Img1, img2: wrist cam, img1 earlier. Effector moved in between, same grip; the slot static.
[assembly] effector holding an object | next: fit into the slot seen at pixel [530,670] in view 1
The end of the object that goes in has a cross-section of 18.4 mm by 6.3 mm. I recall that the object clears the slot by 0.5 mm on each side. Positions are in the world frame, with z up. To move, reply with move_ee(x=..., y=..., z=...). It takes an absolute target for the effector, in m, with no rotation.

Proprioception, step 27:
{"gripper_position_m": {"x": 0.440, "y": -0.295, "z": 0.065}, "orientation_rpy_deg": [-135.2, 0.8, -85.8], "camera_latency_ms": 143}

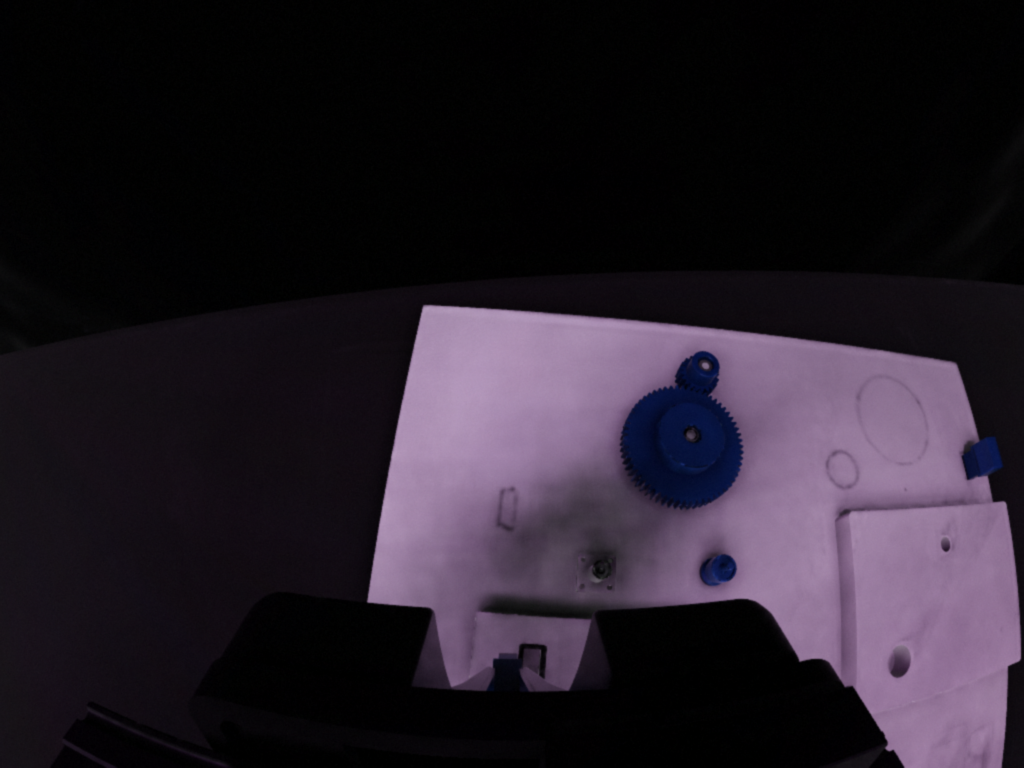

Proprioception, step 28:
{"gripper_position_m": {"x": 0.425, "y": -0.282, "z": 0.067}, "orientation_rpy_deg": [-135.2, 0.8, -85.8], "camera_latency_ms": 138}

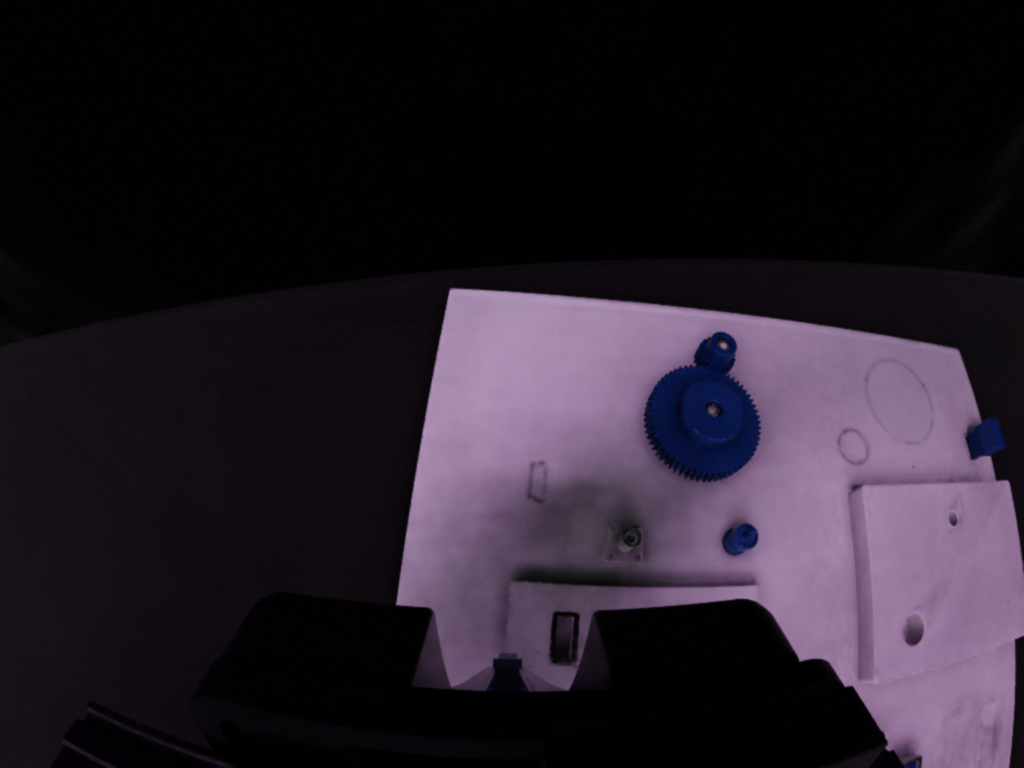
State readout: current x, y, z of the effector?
{"x": 0.425, "y": -0.282, "z": 0.067}
